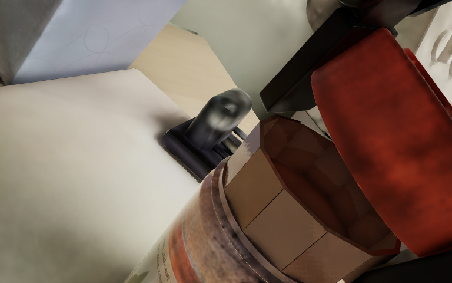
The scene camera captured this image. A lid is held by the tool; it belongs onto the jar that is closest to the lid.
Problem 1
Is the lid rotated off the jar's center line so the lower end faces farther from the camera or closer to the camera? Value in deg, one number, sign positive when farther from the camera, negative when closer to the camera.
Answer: -4
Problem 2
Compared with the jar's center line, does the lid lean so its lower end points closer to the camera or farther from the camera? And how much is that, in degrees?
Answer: 4° closer
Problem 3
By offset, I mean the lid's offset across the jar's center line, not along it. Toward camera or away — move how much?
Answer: 5.1 mm toward the camera.
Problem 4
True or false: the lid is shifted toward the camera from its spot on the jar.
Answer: False
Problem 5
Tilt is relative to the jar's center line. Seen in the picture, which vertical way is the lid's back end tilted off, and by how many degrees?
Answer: Down, 15°
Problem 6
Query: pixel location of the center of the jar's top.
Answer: (331, 176)
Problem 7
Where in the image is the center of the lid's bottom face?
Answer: (372, 156)
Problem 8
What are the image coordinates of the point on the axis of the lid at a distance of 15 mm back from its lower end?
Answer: (428, 127)
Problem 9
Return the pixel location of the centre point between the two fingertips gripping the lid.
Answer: (317, 188)
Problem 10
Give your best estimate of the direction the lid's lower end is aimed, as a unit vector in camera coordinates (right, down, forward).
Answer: [-0.72, 0.50, 0.48]
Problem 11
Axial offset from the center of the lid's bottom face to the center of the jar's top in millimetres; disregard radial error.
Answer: 10.1 mm
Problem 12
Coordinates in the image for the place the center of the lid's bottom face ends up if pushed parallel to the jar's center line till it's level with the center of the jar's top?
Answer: (345, 180)
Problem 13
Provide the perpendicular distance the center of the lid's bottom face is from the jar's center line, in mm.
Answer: 6.2
